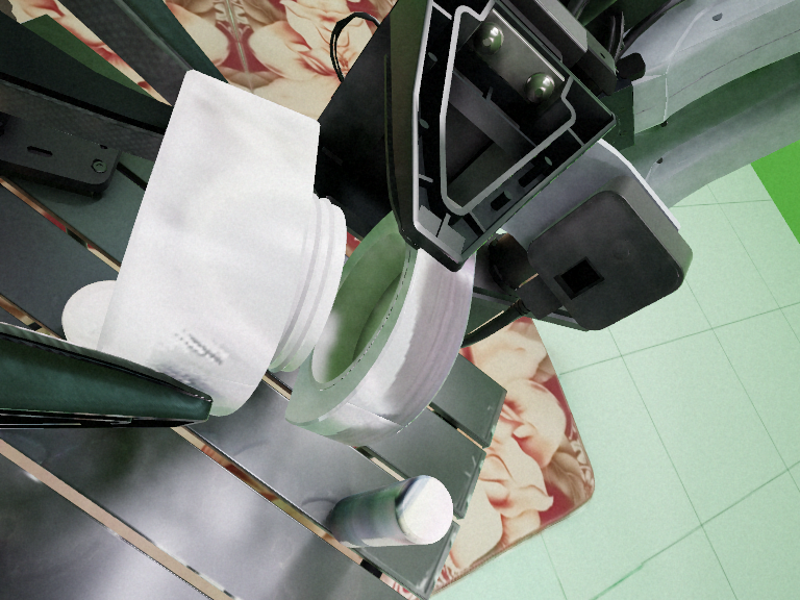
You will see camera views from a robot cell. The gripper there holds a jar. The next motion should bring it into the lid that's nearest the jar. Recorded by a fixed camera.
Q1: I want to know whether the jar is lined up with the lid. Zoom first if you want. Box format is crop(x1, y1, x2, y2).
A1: crop(70, 120, 530, 580)
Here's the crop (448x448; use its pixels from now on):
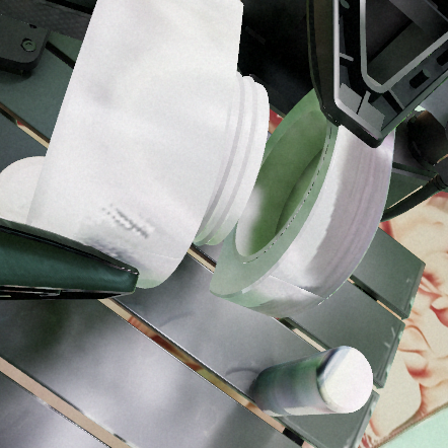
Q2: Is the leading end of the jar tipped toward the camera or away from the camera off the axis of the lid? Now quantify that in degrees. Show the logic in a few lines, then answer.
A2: If it were straight, the jar would be seen about 78° from end-on
It's seen about 73° from end-on
Its back end leans 78 - 73 = 5° toward the camera, so its leading end points away from the camera
Answer: away, 5°
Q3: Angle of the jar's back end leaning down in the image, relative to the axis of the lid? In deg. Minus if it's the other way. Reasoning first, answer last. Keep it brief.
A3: Leading end at [231, 163]
30 mm back along its center line: [81, 117]
If it were straight, that would be at [94, 89]
The difference has a component of 31.2 px down in the image
At about 5.32 px/mm, that's 31.2 / 5.32 = 5.9 mm
Its back end leans asin(5.9 / 30) = 11° that way, so its leading end points up in the image
Answer: 11
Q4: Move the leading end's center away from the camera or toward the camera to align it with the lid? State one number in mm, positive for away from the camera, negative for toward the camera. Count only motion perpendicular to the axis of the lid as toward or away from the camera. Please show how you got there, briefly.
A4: Leading end at [231, 163], lid at [277, 180]
Gap along the axis ≈ 12.6 mm
Pushed straight in, it lands at [280, 189]
Its miss has a component of 7.3 px toward the camera
Scale that way ≈ 1.36 px/mm
Offset = 7.3 / 1.36 = 5.4 mm
Answer: 5.4
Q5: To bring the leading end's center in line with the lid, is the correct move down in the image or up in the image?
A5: up
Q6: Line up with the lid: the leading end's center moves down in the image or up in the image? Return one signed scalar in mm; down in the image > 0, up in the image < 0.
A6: -1.5
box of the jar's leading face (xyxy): [201, 83, 269, 245]
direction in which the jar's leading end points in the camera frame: [0.85, 0.27, 0.45]
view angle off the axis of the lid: 72°
